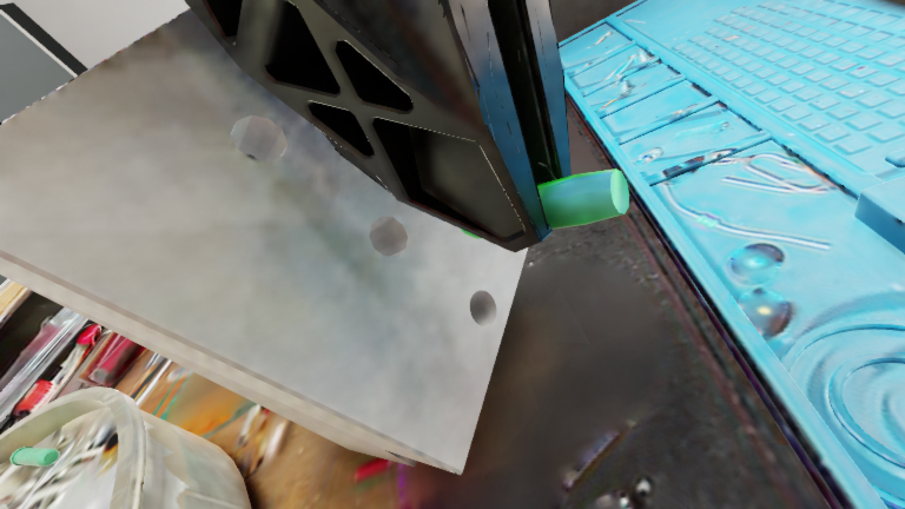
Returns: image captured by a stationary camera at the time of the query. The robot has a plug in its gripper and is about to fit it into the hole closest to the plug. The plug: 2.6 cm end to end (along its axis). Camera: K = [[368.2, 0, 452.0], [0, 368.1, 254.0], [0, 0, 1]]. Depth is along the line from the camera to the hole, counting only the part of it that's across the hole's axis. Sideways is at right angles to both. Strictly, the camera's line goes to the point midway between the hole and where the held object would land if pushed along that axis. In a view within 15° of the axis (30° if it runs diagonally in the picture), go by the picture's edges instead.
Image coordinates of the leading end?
[468, 222]
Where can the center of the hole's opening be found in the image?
[389, 236]
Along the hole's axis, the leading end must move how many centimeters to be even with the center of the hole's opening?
2.30 cm
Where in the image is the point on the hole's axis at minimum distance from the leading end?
[453, 200]
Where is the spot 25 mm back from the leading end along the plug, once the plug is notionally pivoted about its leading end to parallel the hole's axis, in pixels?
[597, 163]
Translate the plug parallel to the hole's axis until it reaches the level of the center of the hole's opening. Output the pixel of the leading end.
[402, 254]
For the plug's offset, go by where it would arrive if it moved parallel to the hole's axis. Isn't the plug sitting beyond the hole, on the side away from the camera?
Yes
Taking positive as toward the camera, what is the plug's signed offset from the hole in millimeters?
-0.9 mm
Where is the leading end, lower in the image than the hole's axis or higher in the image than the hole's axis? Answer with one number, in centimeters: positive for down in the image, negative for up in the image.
0.48
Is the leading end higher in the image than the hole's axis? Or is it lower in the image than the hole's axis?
lower
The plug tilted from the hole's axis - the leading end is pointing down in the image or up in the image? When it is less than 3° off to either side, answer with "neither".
up
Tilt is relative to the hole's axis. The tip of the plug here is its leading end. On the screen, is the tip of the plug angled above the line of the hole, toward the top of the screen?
Yes
